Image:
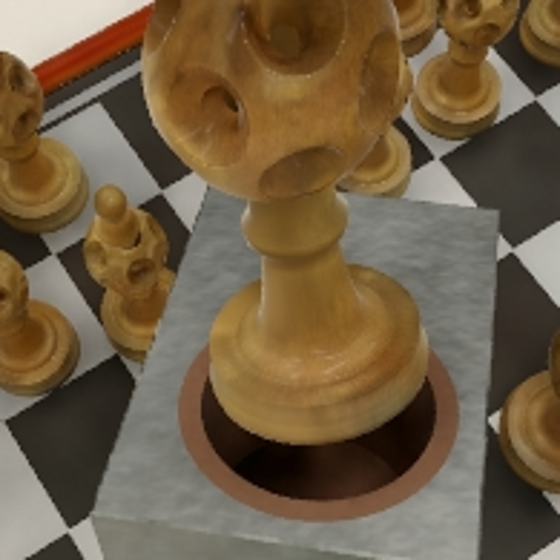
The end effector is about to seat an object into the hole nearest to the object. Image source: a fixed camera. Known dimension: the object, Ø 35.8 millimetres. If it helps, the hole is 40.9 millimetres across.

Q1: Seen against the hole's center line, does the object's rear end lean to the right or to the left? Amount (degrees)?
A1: Left, 8.6 deg

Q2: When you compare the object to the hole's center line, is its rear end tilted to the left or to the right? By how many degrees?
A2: Left, 8.6 deg

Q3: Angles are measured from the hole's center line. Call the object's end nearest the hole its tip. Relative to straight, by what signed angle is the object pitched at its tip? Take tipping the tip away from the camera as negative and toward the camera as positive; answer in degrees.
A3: +3.9°

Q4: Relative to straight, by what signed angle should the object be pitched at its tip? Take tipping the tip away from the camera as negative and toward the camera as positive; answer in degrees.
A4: -3.9°

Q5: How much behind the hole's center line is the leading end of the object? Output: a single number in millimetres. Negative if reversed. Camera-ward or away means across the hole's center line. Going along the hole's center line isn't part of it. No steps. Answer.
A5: -0.3

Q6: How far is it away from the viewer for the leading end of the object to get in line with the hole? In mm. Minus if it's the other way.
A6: +0.3

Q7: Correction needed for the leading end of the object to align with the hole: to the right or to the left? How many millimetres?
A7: 0.0 mm

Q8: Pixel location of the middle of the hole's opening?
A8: [318, 402]

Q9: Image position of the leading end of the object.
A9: [319, 367]

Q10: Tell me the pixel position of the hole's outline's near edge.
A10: [313, 501]

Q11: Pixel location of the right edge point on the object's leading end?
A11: [428, 360]

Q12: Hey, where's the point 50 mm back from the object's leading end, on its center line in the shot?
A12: [272, 77]

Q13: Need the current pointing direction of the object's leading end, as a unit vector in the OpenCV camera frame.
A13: [0.14, 0.64, 0.76]

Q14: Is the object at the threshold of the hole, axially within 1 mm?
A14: No

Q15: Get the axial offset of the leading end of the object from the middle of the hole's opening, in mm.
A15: 9.5 mm

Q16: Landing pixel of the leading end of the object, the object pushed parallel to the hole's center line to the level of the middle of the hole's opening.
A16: [318, 403]

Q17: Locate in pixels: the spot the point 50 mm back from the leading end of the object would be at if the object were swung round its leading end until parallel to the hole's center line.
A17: [332, 90]
